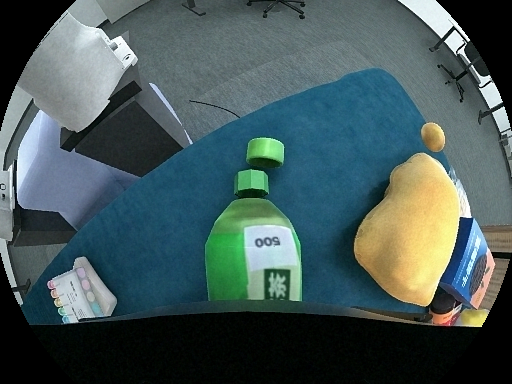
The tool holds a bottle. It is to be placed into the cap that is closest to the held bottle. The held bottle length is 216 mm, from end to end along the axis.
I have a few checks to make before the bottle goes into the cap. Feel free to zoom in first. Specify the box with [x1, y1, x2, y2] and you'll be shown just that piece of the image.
[190, 150, 350, 310]
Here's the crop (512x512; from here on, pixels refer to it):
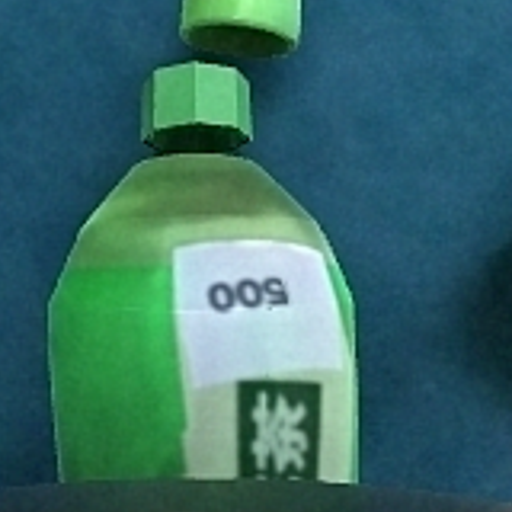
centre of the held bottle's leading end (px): (195, 84)
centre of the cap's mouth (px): (238, 41)
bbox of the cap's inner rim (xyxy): [186, 24, 291, 56]
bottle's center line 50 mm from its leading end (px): (199, 295)
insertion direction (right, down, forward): [0.11, -0.98, 0.13]

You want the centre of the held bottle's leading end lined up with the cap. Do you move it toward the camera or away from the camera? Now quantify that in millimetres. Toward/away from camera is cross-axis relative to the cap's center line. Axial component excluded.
Hard to tell from this view: somewhere between 0.0 mm and 12.0 mm away. I'd look again from closer, or from another side.

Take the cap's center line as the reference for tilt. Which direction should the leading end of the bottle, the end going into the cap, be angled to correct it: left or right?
right

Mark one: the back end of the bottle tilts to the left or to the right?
right

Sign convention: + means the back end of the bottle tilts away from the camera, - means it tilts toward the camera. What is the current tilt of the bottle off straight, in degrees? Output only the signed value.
-10

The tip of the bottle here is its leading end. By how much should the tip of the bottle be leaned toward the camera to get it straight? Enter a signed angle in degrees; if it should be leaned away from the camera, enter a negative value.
10°
